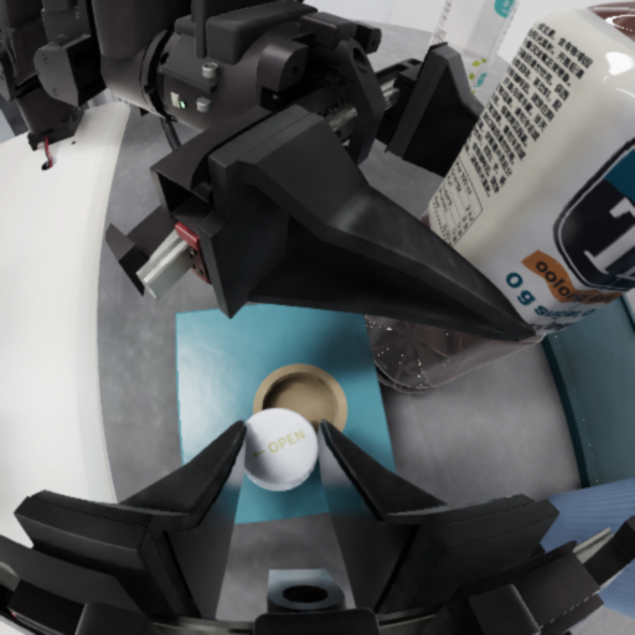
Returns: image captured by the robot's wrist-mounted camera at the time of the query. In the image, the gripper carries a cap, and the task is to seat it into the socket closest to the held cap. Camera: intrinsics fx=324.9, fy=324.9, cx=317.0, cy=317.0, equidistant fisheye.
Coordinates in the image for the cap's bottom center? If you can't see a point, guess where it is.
(277, 455)
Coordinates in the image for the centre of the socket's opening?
(300, 409)
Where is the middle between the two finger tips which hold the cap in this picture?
(278, 435)
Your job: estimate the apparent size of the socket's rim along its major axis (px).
77 px
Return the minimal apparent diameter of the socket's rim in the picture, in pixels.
74 px
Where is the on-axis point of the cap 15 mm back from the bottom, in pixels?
(278, 444)
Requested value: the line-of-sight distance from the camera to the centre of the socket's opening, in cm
14.3 cm
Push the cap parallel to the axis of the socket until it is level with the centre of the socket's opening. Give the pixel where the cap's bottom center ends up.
(277, 454)
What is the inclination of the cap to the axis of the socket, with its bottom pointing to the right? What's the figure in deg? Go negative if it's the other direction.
-1
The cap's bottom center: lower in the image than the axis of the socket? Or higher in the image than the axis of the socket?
lower
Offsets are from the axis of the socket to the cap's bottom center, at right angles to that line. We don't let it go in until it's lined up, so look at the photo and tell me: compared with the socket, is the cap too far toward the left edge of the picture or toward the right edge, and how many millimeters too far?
Toward the left edge, 9 mm
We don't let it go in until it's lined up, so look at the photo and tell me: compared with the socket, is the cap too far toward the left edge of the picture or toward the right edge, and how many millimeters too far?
Toward the left edge, 9 mm
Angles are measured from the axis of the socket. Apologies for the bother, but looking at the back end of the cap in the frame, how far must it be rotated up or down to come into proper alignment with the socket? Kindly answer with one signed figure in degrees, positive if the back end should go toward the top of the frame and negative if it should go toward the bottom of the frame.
-16°
